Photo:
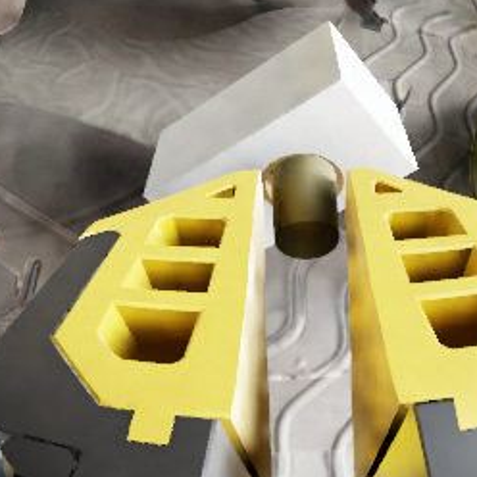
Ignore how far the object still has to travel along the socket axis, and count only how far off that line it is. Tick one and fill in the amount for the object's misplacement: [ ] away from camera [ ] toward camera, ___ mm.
Toward camera, 6 mm
